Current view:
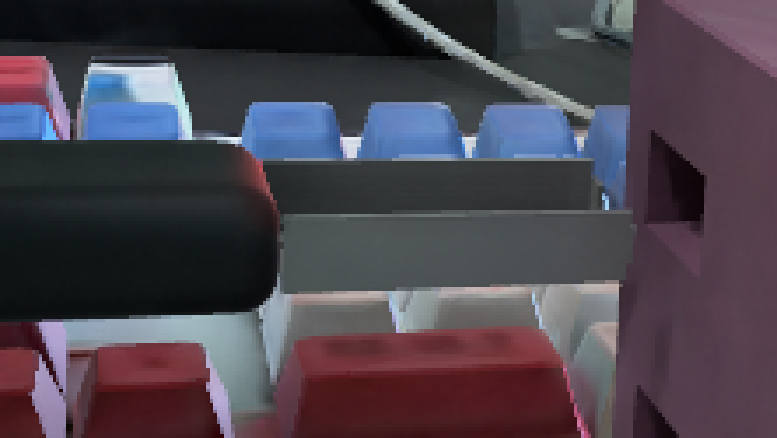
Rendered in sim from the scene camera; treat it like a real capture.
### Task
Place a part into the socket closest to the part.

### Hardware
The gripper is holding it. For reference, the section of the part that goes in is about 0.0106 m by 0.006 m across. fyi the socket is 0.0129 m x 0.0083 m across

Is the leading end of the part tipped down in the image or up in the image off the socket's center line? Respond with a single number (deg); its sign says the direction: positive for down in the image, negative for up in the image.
2
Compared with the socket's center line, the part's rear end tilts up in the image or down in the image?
Up
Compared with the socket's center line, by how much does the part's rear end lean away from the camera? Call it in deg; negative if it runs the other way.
-1
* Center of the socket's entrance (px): [674, 201]
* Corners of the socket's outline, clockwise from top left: [650, 128], [705, 176], [698, 278], [645, 224]
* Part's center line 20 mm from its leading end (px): [360, 223]
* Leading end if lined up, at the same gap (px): [622, 203]
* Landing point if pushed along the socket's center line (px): [665, 216]
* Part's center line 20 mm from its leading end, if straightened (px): [360, 230]
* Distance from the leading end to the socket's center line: 3 mm
